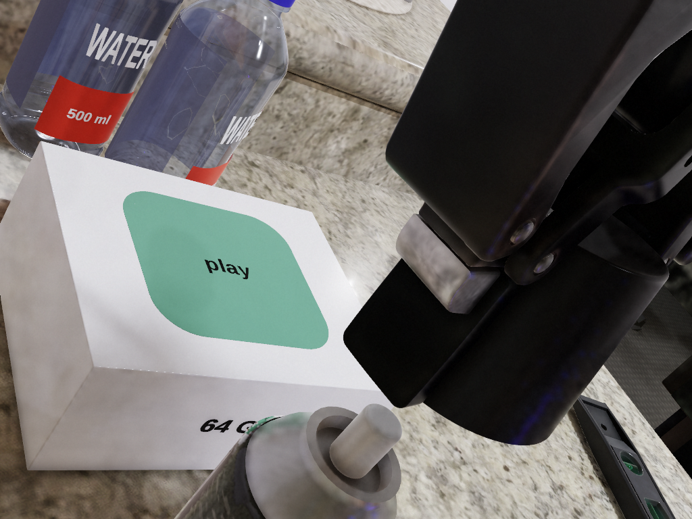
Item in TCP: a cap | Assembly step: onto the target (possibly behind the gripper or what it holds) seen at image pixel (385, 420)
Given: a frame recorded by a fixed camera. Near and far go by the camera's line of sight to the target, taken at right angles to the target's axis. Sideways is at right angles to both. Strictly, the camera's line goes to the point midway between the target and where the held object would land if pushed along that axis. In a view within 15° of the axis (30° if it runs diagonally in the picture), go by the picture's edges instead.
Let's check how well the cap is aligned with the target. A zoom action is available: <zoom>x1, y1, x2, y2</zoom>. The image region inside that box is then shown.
<zoom>300, 230, 550, 480</zoom>
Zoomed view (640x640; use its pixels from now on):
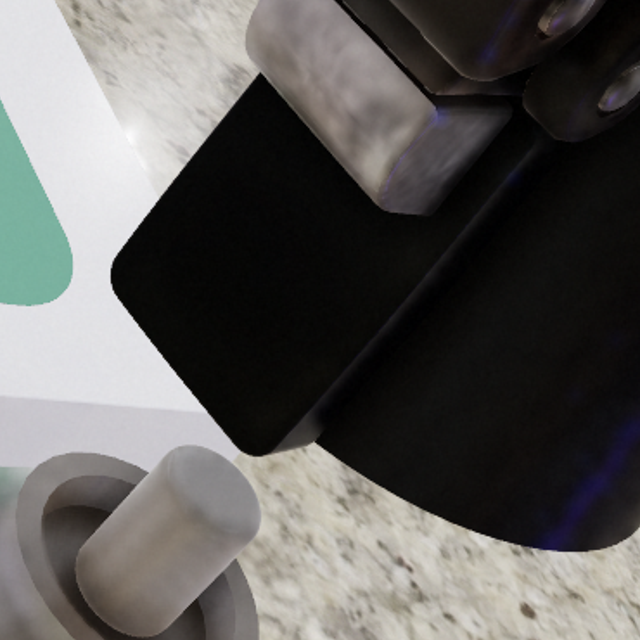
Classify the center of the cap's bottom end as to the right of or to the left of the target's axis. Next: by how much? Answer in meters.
0.0046 m right
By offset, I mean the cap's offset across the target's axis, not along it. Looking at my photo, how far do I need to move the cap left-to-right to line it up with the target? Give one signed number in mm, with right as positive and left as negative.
-4.6 mm
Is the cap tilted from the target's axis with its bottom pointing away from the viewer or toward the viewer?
toward
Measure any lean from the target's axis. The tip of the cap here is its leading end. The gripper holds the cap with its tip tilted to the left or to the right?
The tip is tilted to the right.
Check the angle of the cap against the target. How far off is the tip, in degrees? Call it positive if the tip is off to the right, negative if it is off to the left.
+9°
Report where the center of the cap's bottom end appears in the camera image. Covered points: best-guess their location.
[409, 355]
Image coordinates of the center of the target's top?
[218, 487]
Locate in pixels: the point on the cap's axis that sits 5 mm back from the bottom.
[436, 315]
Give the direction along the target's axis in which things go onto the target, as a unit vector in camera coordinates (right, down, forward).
[-0.55, 0.70, 0.46]
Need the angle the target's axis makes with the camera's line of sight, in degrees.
56
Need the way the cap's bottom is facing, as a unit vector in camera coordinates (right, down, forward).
[-0.45, 0.81, 0.38]
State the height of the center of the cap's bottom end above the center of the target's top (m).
0.0244
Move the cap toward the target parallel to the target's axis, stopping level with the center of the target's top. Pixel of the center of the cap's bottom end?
[259, 511]
